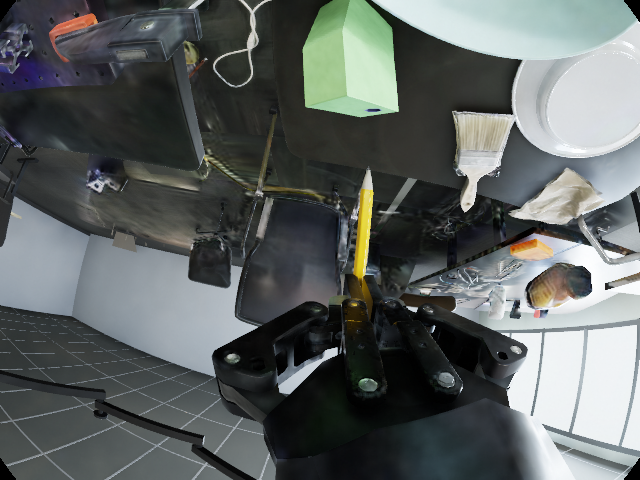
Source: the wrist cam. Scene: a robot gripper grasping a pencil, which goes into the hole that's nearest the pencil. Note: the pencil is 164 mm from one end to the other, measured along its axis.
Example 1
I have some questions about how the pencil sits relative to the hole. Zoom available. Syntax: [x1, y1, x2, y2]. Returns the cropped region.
[280, 100, 430, 250]
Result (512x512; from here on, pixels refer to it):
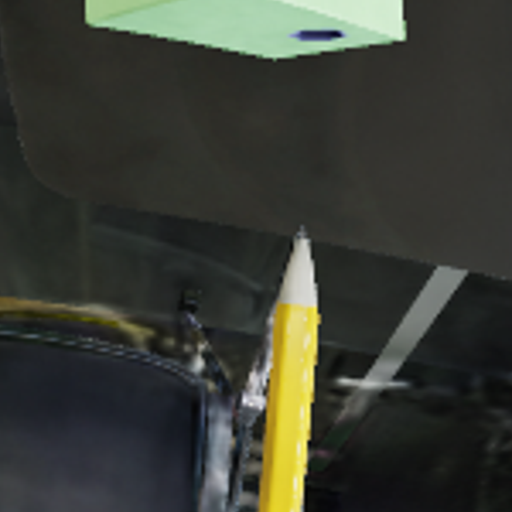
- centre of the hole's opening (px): (318, 35)
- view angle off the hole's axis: 77.7°
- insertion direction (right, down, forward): [-0.05, -0.96, -0.26]
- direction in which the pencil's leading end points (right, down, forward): [0.05, -0.96, -0.29]
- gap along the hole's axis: 33 mm
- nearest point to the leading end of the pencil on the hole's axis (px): (326, 224)
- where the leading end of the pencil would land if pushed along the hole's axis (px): (294, 30)

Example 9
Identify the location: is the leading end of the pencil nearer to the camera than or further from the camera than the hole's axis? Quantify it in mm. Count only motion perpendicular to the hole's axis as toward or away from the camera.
Hard to tell from this view: probably between 12 mm nearer and 1 mm further. I'd look again from closer, or from another side.

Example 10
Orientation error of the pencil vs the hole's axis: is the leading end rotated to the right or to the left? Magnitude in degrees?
right, 5.7°

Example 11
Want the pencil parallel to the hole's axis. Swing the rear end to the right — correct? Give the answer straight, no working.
yes
